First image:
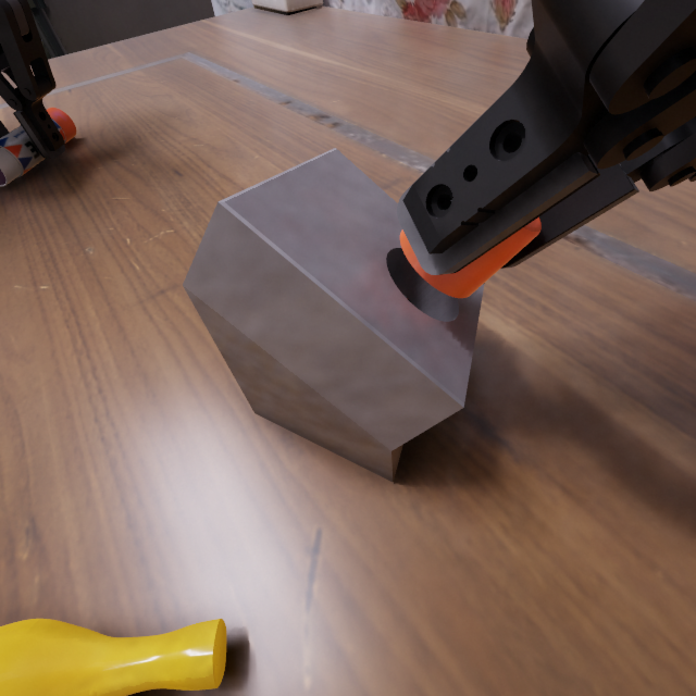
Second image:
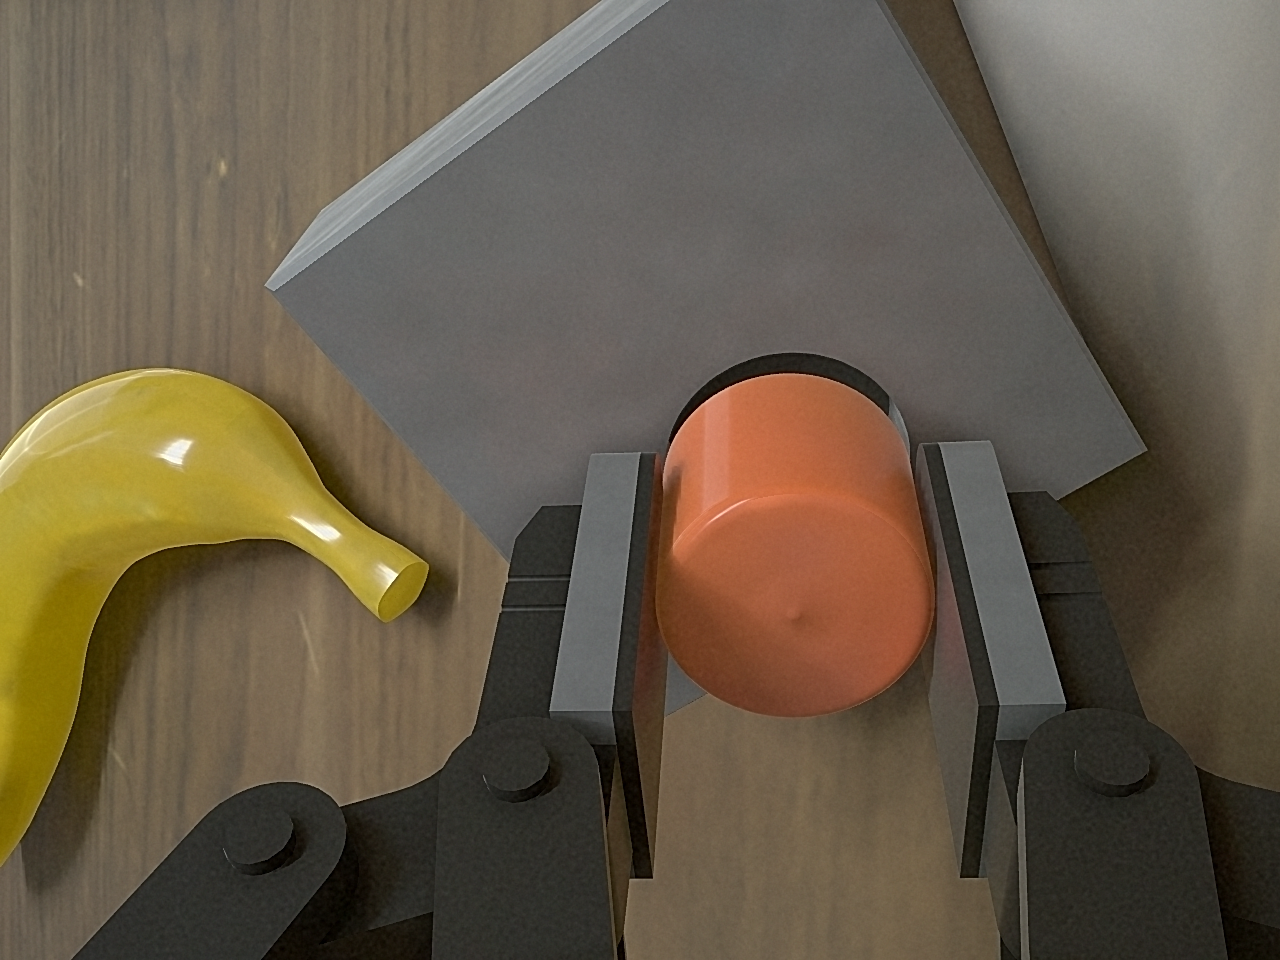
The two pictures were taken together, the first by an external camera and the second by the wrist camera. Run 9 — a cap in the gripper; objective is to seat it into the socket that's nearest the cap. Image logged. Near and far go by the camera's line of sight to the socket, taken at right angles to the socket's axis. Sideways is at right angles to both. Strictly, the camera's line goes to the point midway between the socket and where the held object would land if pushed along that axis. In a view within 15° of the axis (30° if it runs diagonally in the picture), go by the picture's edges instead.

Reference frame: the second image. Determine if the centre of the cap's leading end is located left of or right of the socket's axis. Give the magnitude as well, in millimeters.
0.5 mm left
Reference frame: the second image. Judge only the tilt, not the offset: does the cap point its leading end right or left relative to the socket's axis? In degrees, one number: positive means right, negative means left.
+3
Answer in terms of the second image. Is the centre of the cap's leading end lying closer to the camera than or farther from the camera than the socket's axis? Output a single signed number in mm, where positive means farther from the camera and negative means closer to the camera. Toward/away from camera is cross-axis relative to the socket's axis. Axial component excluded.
-1.8
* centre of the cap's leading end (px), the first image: (437, 261)
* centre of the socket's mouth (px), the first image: (424, 283)
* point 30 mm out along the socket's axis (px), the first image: (503, 206)
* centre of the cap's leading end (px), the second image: (786, 485)
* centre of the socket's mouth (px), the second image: (787, 465)
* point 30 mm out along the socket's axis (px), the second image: (815, 610)
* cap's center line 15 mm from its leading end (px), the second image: (790, 557)
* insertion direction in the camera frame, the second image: [0.01, -0.47, 0.88]
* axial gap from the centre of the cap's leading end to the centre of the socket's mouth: 7.9 mm
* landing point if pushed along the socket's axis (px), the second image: (780, 453)
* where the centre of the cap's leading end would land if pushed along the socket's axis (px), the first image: (419, 278)
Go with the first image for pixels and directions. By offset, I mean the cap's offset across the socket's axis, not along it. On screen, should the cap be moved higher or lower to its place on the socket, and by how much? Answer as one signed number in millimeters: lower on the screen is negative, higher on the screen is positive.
-1.9 mm
